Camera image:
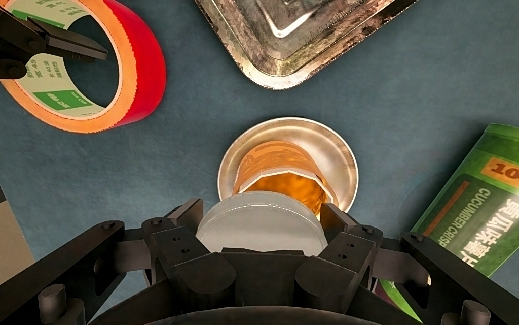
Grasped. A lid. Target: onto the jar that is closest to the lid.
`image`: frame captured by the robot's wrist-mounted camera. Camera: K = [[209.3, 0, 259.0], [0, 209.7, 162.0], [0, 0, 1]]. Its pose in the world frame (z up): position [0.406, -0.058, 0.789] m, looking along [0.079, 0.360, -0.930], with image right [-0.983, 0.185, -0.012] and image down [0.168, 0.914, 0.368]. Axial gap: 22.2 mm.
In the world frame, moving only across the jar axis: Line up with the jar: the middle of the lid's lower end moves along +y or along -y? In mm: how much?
3.5 mm -y

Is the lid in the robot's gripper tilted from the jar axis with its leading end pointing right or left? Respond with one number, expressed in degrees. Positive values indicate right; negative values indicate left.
0

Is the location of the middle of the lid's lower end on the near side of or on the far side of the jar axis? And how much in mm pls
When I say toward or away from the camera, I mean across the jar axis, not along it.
5.4 mm to the far side

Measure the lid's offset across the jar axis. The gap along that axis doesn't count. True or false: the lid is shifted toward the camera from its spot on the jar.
False

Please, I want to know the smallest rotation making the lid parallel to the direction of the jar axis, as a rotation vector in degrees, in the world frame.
[1, 0, 0]

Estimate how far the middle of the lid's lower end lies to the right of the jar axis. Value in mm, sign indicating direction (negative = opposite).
-18.0

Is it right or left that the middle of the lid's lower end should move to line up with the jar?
right

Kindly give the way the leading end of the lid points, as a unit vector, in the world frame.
[0.00, -0.01, -1.00]

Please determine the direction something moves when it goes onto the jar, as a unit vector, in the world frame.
[0.00, 0.00, -1.00]

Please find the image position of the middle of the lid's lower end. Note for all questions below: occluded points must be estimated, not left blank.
(260, 246)

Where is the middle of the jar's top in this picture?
(283, 217)

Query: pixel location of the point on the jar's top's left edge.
(232, 220)

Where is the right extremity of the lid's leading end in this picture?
(324, 243)

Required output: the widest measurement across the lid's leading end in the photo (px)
128

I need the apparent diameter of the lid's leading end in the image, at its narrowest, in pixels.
100

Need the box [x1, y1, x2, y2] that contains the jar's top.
[232, 171, 335, 257]

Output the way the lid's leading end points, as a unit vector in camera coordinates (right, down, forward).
[0.01, -0.38, 0.93]

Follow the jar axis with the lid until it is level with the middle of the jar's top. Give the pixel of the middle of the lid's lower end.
(260, 225)

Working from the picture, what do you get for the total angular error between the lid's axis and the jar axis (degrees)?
1
